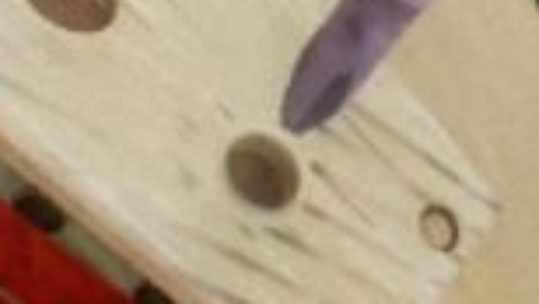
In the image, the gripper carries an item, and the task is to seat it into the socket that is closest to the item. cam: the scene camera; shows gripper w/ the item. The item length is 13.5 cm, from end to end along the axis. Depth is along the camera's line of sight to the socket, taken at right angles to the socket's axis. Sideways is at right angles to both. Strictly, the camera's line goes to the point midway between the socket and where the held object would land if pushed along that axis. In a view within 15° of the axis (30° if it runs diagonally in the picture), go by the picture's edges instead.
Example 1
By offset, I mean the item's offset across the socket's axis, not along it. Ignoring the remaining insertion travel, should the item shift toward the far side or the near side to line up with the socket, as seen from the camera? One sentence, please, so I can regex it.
It should shift toward the near side.

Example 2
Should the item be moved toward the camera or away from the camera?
toward the camera

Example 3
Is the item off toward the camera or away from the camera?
away from the camera

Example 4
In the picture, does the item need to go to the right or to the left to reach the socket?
It needs to go to the right.

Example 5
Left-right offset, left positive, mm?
1.7 mm

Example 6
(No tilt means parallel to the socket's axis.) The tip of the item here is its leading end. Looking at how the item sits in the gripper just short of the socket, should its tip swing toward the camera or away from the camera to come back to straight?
Its tip should swing 7° away from the camera.
